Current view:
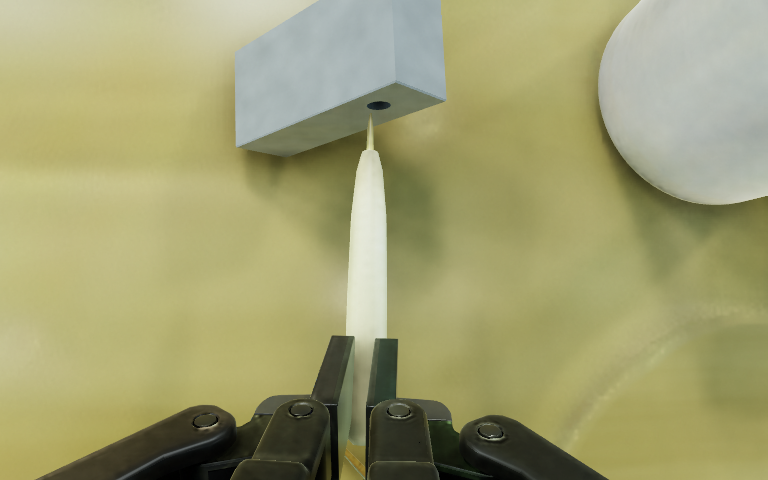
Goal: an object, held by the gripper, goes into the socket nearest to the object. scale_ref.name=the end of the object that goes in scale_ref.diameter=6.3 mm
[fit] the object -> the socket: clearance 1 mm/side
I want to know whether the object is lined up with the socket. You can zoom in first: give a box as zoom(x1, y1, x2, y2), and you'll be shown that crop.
zoom(290, 90, 410, 210)
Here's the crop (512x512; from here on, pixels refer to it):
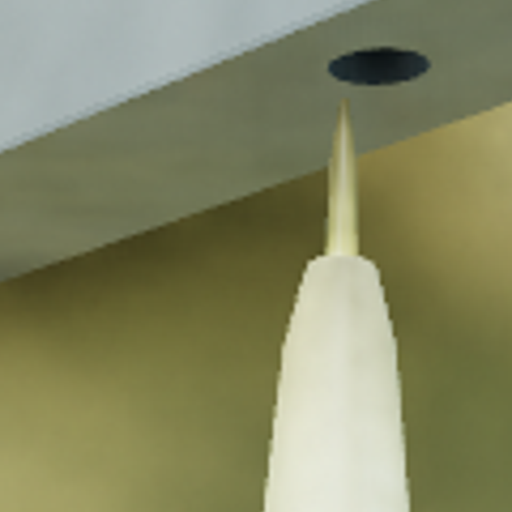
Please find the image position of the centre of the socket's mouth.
x=379, y=67
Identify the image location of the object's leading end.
x=344, y=99
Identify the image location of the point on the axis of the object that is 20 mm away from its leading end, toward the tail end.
x=339, y=335
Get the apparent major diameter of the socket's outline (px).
101
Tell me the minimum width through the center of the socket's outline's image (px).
36
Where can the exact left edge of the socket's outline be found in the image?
x=326, y=69
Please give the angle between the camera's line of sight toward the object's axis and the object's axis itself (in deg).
60
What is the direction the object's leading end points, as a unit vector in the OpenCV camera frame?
[0.01, -0.96, 0.30]
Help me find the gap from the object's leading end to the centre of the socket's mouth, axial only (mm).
4
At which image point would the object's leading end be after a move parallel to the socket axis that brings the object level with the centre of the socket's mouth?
x=342, y=51
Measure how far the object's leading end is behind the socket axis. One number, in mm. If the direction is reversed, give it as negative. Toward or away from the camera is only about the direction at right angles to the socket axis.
-4
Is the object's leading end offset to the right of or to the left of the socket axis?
Left
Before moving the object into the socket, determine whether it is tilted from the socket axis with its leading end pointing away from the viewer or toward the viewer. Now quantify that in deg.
10 degrees away
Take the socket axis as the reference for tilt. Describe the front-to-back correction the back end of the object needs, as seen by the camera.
Leaning away from the camera
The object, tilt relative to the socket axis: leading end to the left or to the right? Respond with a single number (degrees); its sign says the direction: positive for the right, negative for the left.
3
